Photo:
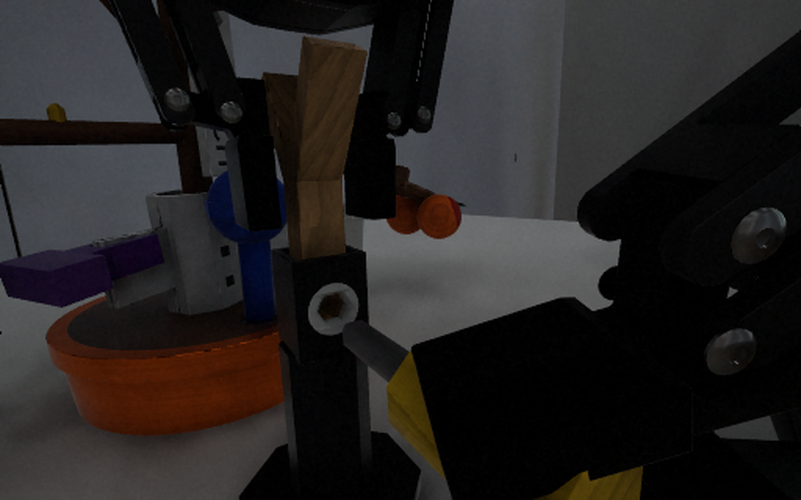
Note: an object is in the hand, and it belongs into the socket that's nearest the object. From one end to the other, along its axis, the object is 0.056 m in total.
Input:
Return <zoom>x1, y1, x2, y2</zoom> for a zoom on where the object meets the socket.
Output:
<zoom>210, 230, 450, 470</zoom>
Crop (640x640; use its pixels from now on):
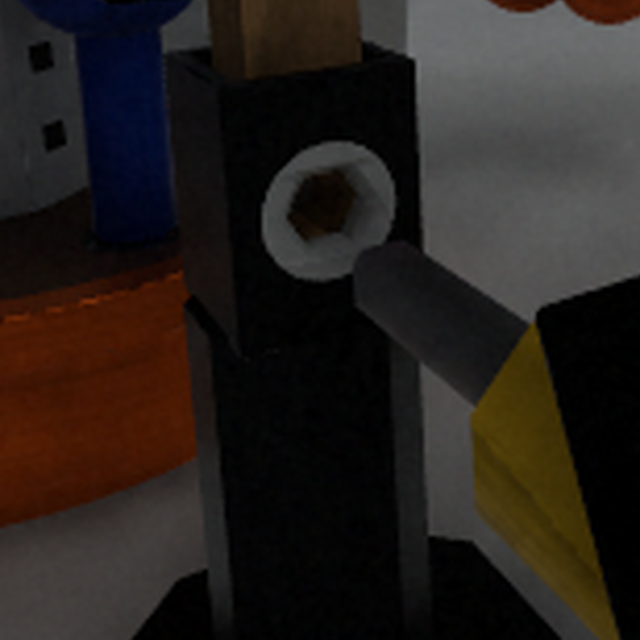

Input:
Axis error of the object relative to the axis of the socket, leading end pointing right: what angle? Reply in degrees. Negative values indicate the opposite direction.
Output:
0

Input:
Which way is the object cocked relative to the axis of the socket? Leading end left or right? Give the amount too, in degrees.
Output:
0 degrees

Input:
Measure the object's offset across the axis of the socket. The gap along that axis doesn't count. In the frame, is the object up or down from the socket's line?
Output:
It's up from the line in the frame.

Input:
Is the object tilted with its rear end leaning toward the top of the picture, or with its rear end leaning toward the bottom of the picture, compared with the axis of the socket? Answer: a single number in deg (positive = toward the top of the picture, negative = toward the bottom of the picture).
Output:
1

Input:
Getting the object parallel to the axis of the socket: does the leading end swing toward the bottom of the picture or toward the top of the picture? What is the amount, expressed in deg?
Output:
Up, 1 degree

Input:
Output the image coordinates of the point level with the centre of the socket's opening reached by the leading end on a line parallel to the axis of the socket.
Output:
(282, 196)

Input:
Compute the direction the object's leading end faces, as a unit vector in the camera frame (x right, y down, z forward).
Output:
[-0.53, -0.15, 0.84]

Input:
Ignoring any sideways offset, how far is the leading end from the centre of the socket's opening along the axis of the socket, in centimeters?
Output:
1.96 cm

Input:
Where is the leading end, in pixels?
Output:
(368, 263)

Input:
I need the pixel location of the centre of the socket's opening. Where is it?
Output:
(330, 211)

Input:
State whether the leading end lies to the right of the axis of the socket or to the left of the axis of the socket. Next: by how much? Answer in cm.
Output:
Left, 0.48 cm

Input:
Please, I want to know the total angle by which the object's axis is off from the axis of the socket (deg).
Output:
1 degree
